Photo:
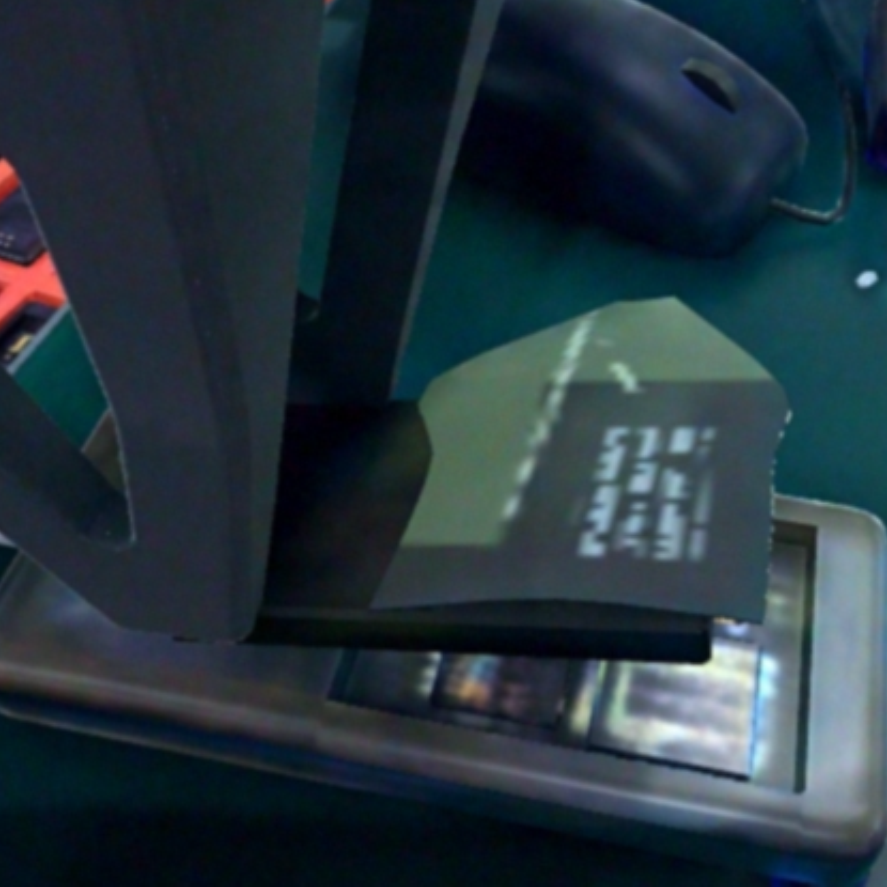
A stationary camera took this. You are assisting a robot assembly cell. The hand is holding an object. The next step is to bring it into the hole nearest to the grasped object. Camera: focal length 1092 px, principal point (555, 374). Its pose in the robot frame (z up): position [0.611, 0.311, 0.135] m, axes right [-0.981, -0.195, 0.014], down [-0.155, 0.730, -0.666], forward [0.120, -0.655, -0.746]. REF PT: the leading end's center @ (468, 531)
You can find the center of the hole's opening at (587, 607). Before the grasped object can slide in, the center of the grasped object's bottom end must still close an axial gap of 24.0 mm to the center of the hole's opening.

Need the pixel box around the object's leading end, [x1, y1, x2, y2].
[170, 431, 730, 670]
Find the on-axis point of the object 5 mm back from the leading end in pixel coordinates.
(459, 495)
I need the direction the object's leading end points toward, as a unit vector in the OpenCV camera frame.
[0.14, 0.82, 0.56]
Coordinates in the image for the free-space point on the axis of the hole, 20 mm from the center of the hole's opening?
(593, 516)
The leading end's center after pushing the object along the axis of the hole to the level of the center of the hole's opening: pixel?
(477, 641)
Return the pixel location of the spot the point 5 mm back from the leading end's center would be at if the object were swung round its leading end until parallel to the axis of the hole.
(466, 504)
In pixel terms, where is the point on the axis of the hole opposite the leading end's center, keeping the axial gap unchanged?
(594, 495)
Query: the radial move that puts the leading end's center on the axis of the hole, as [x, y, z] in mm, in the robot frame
[-12.2, -7.3, 0.0]
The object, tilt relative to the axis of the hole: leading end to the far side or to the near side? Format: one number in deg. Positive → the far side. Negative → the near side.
-14.3
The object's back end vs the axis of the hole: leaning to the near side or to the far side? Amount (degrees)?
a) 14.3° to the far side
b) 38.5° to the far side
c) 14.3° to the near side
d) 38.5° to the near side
a
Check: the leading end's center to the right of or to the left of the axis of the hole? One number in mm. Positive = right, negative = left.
-13.5
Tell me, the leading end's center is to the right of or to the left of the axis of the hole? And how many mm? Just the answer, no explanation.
13.5 mm left
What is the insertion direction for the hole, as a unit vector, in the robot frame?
[0.00, 0.00, -1.00]
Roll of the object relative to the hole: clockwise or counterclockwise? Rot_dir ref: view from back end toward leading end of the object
Counterclockwise
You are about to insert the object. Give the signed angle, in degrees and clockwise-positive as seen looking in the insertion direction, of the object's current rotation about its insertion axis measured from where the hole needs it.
-1.8°
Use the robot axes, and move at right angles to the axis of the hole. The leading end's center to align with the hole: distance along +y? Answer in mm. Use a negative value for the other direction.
-7.3
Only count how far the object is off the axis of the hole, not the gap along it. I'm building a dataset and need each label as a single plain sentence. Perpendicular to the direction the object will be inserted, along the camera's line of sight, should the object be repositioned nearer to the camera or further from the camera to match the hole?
It should be repositioned further from the camera.
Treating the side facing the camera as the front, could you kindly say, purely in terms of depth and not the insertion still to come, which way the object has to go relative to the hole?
Toward the back
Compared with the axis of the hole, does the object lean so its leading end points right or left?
Right
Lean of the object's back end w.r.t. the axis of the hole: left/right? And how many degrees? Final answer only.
8.6° left
